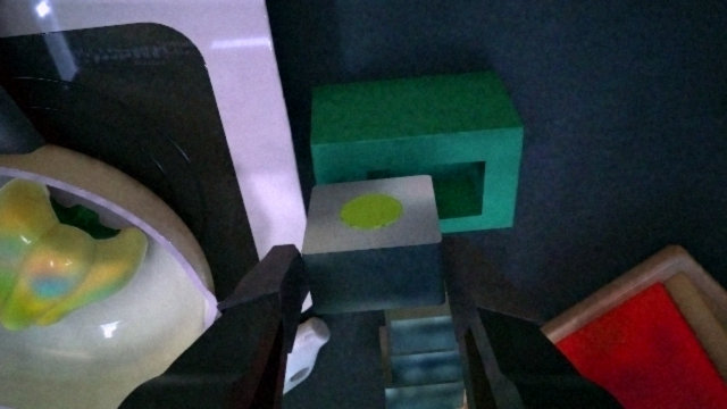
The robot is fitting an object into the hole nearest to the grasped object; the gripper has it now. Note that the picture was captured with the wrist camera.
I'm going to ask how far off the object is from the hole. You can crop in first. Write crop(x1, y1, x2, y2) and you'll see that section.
crop(180, 60, 520, 400)
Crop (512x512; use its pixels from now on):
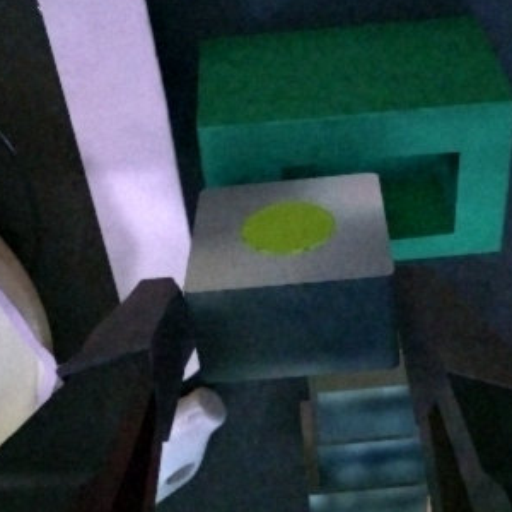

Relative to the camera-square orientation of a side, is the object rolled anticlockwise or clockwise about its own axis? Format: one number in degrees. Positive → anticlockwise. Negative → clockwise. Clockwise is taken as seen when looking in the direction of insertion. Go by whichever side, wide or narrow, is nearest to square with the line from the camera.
6

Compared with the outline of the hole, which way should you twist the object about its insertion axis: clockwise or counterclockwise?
Twist it clockwise.

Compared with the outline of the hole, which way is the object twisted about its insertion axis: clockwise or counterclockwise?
It's twisted counterclockwise.

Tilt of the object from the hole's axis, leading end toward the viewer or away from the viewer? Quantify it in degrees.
away, 7°

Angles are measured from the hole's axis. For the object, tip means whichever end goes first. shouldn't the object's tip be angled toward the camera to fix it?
yes

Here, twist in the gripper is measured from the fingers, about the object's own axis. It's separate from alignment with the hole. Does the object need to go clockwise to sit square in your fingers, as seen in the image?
Yes

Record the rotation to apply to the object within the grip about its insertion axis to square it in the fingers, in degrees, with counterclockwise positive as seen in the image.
-6°

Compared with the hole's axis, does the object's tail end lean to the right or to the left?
left
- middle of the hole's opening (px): x=370, y=201
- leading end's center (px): x=293, y=223
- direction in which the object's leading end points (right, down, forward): [0.02, -0.52, 0.85]

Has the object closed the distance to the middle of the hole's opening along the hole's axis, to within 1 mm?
no
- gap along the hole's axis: 6.6 mm
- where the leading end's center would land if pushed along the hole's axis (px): x=291, y=204
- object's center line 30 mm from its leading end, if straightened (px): x=304, y=320
